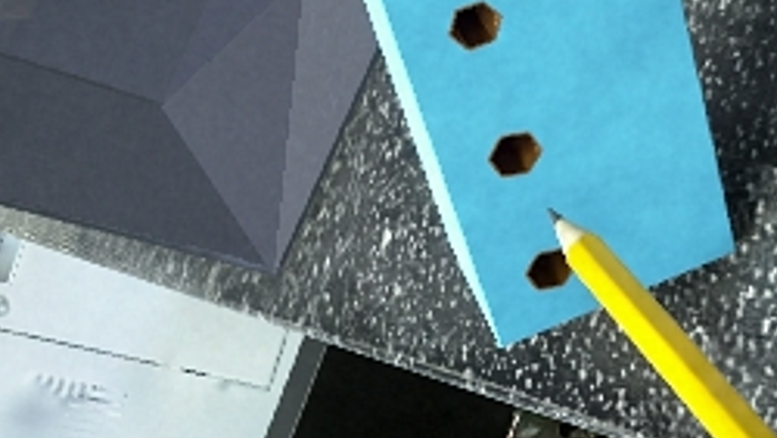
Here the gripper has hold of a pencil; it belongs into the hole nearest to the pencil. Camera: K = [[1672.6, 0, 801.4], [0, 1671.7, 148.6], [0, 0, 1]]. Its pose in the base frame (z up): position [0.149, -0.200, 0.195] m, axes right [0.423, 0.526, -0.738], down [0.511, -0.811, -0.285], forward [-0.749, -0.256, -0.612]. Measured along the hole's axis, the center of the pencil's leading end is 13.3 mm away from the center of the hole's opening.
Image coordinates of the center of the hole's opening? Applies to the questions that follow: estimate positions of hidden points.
[515, 154]
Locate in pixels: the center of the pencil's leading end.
[548, 209]
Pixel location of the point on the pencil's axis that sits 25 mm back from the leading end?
[612, 283]
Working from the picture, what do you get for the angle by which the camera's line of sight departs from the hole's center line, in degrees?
36
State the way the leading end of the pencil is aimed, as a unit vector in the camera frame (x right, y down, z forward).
[-0.52, -0.44, 0.73]
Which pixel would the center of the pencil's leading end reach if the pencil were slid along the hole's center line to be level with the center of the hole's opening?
[525, 168]
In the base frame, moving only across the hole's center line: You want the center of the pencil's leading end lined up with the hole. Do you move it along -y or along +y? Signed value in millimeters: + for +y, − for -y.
2
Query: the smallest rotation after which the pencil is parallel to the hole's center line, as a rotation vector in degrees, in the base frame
[0, -3, -6]
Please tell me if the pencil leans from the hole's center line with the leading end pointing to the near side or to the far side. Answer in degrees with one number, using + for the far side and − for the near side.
1
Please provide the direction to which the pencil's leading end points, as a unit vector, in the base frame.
[-0.99, -0.10, 0.06]
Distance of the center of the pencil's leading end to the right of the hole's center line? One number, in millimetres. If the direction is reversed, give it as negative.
0
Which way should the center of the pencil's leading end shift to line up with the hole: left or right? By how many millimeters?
0 mm
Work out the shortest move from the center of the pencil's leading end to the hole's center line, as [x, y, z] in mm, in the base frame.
[0.0, 1.9, 3.2]
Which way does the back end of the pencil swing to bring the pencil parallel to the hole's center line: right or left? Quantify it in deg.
7 deg left
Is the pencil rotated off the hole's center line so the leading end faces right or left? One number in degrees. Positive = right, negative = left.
-7
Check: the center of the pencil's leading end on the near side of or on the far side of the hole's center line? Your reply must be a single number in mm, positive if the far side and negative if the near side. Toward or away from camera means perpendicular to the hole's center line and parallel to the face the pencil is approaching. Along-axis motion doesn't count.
4
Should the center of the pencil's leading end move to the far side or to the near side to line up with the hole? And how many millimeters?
4 mm to the near side
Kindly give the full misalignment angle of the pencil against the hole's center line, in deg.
7
